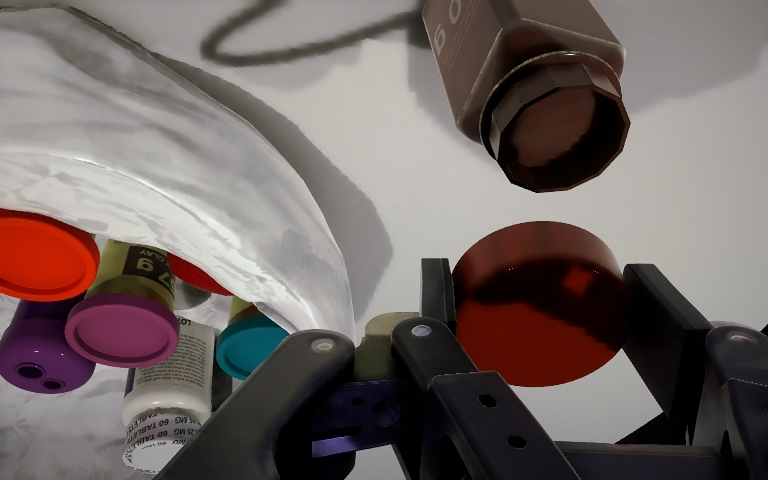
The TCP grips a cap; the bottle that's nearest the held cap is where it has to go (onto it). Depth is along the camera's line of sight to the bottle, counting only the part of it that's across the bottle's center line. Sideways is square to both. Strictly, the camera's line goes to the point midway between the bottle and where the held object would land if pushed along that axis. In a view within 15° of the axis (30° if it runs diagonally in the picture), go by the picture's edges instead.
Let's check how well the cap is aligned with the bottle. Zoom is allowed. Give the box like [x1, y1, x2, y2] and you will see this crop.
[310, 20, 710, 420]
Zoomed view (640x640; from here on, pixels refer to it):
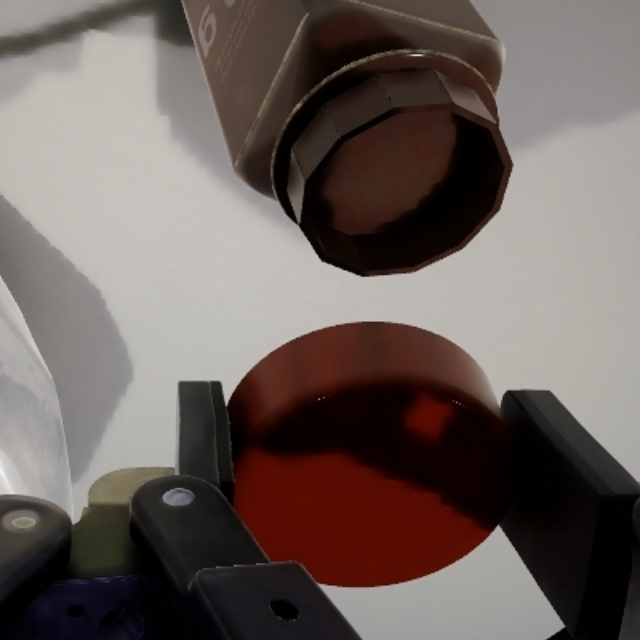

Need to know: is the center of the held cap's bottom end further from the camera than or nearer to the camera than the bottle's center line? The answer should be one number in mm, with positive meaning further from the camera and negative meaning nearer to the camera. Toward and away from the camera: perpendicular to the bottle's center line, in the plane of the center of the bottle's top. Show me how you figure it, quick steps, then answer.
Leading end at (356, 432), bottle at (405, 196)
Gap along the axis ≈ 38.1 mm
Pushed straight on, it lands at (303, 277)
Its miss has a component of 34.6 px further from the camera
Scale that way ≈ 3.98 px/mm
Offset = 34.6 / 3.98 = 8.7 mm
Answer: 8.7

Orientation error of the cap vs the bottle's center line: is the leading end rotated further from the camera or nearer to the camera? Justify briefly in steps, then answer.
If it were straight, the cap would be seen about 54° from end-on
It's seen about 41° from end-on
Its rear end leans 54 - 41 = 13° nearer to the camera, so its leading end points further from the camera
Answer: Further

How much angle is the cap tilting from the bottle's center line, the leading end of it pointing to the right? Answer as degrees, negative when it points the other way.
3

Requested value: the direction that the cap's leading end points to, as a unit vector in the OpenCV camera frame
[0.05, -0.57, 0.82]

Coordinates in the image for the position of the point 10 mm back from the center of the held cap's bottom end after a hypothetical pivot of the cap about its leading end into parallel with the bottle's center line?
(373, 482)
